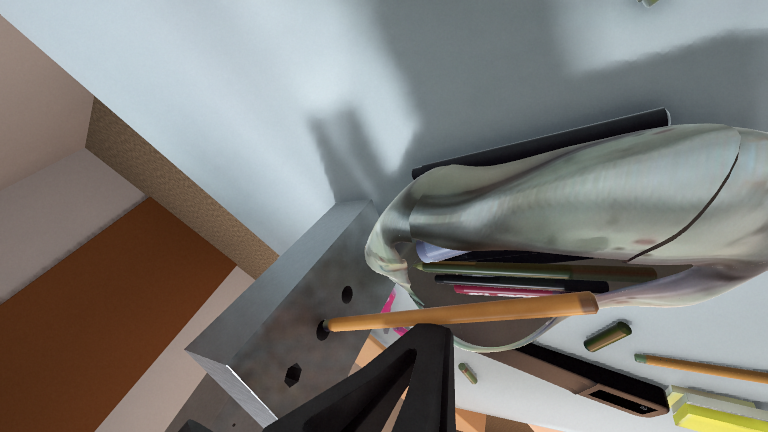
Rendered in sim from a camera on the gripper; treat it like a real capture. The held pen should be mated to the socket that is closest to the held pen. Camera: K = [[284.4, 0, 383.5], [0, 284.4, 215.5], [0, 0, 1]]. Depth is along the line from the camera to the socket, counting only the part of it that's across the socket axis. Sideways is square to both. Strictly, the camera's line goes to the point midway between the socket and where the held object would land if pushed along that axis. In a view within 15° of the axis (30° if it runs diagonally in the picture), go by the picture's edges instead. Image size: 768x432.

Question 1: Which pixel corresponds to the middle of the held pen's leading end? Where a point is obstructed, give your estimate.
(325, 325)
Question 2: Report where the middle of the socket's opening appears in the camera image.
(323, 330)
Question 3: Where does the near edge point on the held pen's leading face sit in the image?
(321, 324)
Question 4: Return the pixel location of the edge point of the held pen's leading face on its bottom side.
(324, 331)
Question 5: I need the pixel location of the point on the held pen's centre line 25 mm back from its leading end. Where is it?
(356, 322)
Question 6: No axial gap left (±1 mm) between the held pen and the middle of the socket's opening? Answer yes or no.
Yes
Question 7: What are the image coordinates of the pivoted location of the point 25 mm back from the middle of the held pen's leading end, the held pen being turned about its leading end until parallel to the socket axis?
(359, 331)
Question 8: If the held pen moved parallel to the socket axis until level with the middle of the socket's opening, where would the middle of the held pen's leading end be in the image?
(324, 325)
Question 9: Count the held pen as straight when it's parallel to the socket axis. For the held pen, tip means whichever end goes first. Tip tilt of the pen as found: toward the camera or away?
As found, the tip is tilted 9° away from the camera.
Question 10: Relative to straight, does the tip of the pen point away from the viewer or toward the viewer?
away
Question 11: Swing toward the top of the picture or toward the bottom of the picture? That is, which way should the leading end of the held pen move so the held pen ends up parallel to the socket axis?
Up
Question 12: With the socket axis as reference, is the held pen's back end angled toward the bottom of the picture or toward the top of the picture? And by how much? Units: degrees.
10 deg up
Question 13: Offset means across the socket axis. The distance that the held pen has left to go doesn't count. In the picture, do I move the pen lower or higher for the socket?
Move it lower in the picture.
